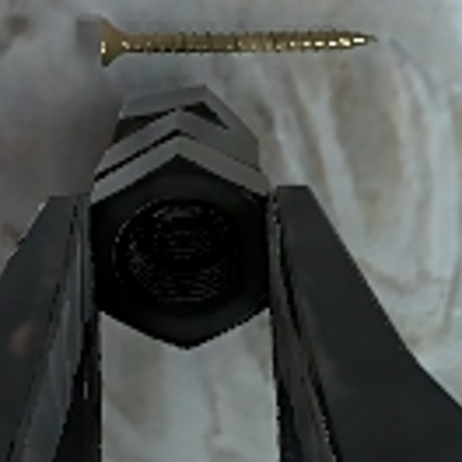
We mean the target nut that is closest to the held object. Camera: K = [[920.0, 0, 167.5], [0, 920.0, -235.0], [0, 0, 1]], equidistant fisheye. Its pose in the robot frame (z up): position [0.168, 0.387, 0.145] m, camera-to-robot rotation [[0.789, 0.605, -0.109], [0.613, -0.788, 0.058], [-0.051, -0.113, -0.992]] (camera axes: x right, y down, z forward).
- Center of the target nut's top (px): (179, 220)
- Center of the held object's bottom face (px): (185, 225)
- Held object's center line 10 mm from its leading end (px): (183, 253)
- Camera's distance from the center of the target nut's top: 11.8 cm
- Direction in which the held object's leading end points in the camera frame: [0.04, 0.17, 0.98]
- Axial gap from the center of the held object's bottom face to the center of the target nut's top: 2.5 mm
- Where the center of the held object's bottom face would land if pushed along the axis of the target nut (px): (185, 218)
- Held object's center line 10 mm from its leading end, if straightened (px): (182, 258)

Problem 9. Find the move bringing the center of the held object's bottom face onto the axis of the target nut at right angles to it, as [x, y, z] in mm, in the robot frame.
[-0.4, -0.6, 0.0]

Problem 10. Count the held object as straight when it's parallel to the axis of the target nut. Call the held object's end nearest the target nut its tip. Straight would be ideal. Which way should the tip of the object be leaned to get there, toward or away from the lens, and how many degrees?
Toward the lens, 3.6°

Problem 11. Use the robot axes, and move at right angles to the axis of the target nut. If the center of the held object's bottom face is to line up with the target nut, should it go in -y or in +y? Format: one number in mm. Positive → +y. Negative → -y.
-0.6

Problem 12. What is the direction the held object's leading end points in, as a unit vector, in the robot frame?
[0.03, -0.06, -1.00]

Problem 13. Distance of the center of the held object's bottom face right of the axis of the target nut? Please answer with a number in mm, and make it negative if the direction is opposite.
0.7

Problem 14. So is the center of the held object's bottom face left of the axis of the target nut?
No
